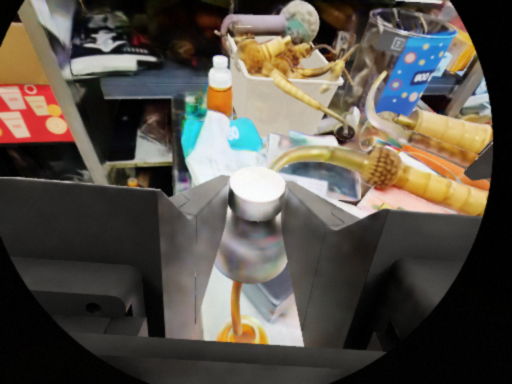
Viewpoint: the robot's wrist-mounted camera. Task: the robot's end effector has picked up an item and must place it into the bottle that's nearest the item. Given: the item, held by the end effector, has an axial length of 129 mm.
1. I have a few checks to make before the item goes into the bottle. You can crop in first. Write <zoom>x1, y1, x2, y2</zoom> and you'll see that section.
<zoom>170, 284, 270, 384</zoom>
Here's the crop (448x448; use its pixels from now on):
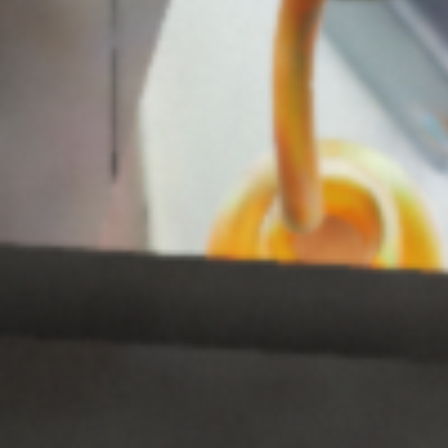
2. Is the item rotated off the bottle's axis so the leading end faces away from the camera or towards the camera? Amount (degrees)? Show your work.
If it were straight, the item would be seen about 17° from end-on
It's seen about 24° from end-on
Its top leans 24 - 17 = 7° away from the camera, so its leading end points towards the camera
Answer: towards, 7 degrees
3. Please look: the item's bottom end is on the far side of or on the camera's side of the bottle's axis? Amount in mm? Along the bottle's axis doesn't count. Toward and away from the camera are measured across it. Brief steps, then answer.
Leading end at (301, 214), bottle at (335, 224)
Gap along the axis ≈ 6.7 mm
Pushed straight in, it lands at (299, 228)
Its miss has a component of 11.0 px towards the camera
Scale that way ≈ 6.9 px/mm
Offset = 11.0 / 6.9 = 1.6 mm
Answer: camera's side, 1.6 mm
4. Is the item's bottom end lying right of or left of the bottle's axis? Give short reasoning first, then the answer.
Leading end at (301, 214), bottle at (335, 224)
Gap along the axis ≈ 6.7 mm
Pushed straight in, it lands at (299, 228)
Its miss has a component of 35.0 px left
Scale that way ≈ 6.46 px/mm
Offset = 35.0 / 6.46 = 5.4 mm
Answer: left
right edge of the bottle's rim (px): (382, 234)
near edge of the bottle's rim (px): (326, 276)
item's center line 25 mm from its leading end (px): (310, 132)
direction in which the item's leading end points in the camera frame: [-0.09, 0.77, 0.64]
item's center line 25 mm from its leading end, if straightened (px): (310, 154)
